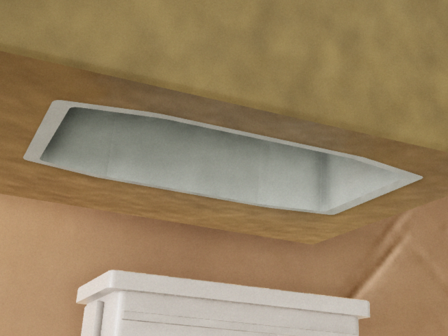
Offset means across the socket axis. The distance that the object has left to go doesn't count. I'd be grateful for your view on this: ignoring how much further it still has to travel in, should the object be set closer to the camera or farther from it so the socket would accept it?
closer
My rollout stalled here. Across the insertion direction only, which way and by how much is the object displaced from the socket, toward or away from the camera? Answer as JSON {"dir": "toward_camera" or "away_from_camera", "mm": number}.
{"dir": "away_from_camera", "mm": 29}
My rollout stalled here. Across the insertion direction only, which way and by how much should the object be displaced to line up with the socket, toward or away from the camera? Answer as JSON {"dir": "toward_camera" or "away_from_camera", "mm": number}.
{"dir": "toward_camera", "mm": 29}
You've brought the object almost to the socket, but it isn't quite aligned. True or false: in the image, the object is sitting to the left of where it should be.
False
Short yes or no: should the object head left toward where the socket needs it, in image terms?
Yes
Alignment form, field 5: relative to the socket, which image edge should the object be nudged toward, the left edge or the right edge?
Left edge
